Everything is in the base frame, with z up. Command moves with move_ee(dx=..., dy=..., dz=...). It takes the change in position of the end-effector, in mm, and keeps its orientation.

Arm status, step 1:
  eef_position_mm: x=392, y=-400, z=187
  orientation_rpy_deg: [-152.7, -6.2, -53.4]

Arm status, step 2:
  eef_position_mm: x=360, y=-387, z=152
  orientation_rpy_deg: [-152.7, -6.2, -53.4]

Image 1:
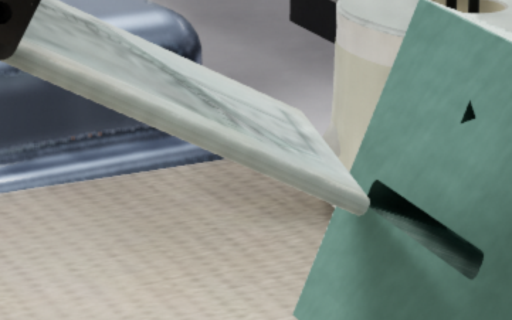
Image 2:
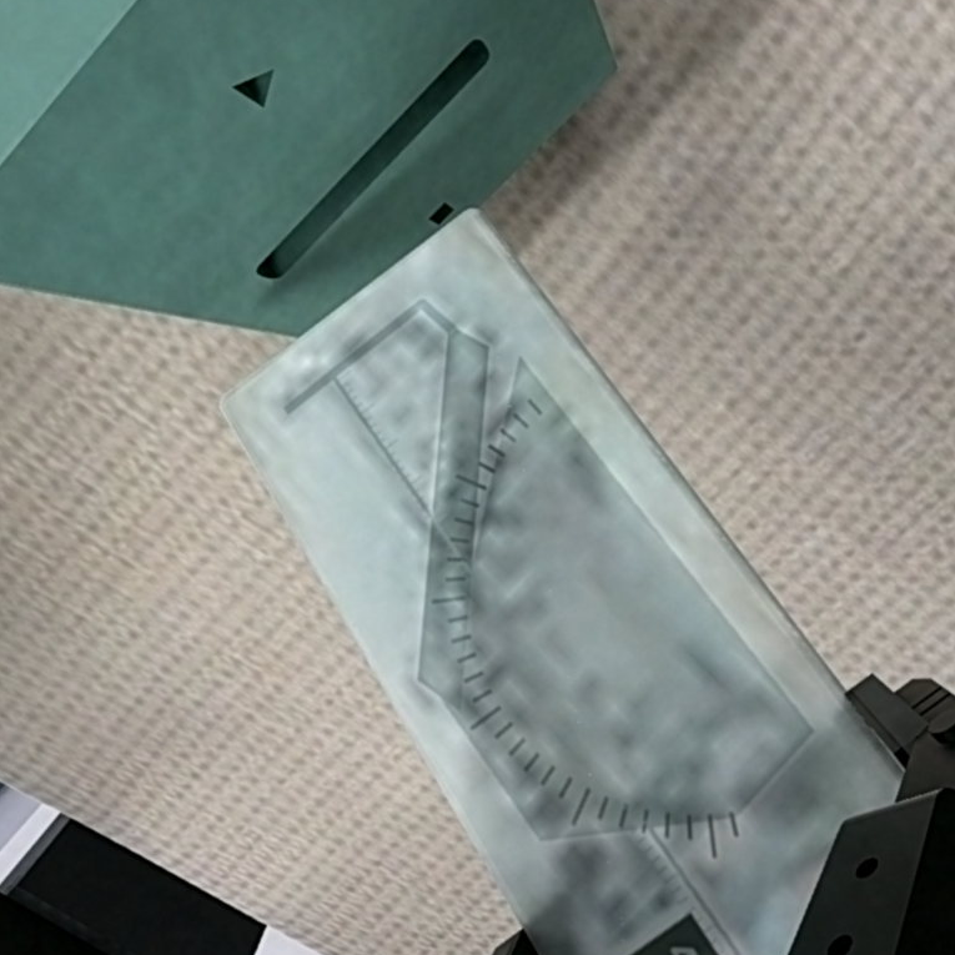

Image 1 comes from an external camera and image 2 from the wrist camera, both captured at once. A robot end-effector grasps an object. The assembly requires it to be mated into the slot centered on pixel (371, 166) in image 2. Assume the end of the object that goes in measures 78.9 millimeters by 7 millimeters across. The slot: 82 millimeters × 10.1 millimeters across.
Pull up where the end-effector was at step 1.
x=392, y=-400, z=187
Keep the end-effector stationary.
move_ee(dx=0, dy=0, dz=0)
